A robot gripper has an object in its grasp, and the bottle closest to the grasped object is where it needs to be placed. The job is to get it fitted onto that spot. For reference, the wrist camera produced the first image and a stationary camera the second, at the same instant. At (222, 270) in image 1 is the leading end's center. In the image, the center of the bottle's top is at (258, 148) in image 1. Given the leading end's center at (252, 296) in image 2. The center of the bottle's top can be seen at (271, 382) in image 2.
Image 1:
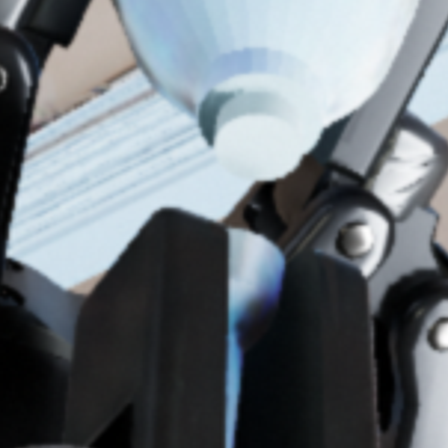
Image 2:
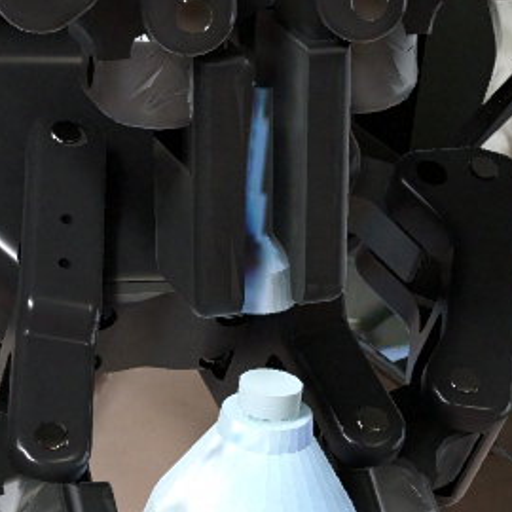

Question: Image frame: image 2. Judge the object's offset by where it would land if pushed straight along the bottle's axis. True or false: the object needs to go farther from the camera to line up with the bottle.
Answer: False
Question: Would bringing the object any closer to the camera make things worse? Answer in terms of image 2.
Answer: No
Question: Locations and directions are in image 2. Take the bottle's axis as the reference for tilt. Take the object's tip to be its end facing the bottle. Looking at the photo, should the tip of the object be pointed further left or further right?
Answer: It should be pointed further left.
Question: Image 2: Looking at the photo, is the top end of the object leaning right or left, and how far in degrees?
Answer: Left, 3°
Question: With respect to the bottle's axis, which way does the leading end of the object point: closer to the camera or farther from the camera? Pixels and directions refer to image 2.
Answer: Closer
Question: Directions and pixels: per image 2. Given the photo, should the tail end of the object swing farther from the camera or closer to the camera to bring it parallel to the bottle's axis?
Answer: Closer
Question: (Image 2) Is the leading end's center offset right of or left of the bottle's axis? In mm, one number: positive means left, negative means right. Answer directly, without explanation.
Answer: 4.3
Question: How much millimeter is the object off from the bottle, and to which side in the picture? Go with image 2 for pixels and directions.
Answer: 4.3 mm to the left
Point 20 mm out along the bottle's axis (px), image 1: (249, 293)
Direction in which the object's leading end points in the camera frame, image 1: [0.09, -0.76, 0.64]
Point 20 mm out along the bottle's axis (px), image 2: (288, 253)
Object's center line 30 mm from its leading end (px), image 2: (264, 95)
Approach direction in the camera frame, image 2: [-0.14, 0.90, 0.40]
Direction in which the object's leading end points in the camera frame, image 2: [-0.08, 0.92, 0.38]
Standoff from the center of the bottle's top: 9.6 mm
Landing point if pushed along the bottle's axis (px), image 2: (244, 357)
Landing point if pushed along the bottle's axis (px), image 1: (227, 205)
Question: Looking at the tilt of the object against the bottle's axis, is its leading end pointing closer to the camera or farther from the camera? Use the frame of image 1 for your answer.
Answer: Closer
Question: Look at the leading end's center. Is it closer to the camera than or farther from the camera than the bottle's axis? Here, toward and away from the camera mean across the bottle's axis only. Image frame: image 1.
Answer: Farther
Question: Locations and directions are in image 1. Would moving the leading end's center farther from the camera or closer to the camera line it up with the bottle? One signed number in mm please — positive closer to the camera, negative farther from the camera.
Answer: 8.2
